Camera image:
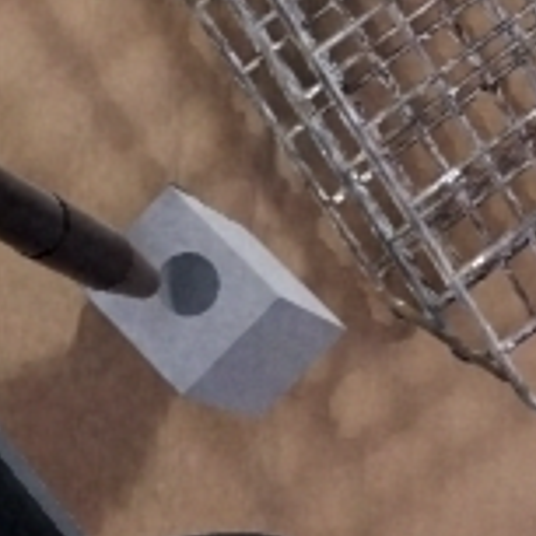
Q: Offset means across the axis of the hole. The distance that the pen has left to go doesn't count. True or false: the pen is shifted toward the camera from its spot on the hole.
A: True

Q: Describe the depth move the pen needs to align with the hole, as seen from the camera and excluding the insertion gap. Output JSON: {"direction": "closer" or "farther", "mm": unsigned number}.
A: {"direction": "farther", "mm": 5}

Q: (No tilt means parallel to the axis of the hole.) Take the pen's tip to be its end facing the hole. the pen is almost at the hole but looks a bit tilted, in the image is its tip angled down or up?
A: its tip is angled down.

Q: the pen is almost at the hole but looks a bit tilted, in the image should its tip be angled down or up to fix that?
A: its tip should be angled up.

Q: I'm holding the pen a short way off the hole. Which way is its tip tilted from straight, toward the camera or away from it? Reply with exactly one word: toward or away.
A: toward

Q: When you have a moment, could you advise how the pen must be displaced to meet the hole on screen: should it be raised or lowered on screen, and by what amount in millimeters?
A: Raised, 2 mm

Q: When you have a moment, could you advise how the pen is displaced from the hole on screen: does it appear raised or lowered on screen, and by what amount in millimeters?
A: Lowered, 2 mm
